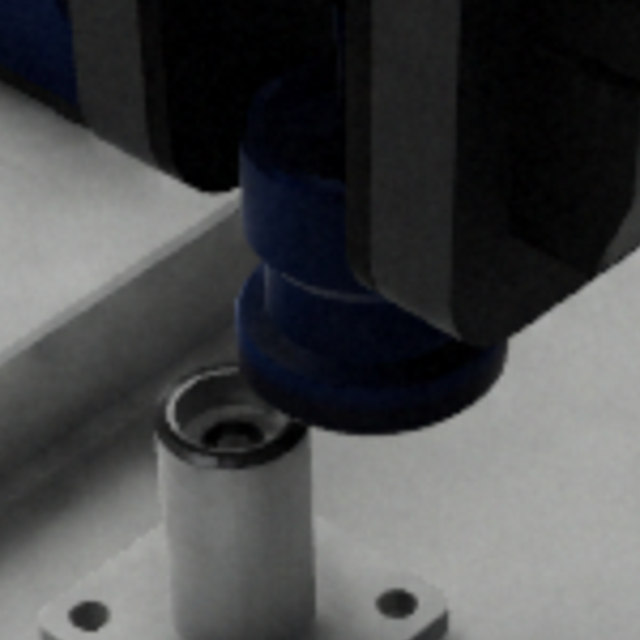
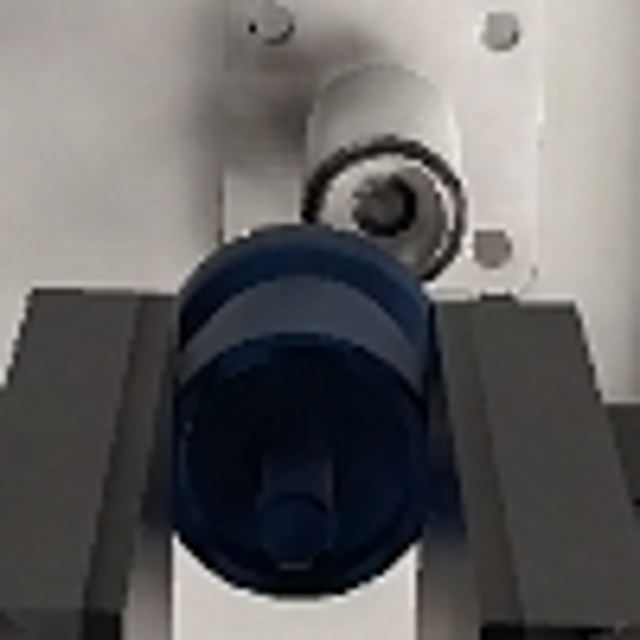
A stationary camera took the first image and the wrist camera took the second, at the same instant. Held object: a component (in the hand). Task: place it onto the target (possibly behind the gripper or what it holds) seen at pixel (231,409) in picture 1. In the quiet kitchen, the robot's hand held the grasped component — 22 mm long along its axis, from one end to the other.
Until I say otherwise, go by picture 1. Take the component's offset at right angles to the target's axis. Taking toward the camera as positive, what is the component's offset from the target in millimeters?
-2.1 mm

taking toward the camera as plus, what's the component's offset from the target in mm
-2.1 mm

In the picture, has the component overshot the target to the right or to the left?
It has overshot to the right.

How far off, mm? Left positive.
-7.6 mm

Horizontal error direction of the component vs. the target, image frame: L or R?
R
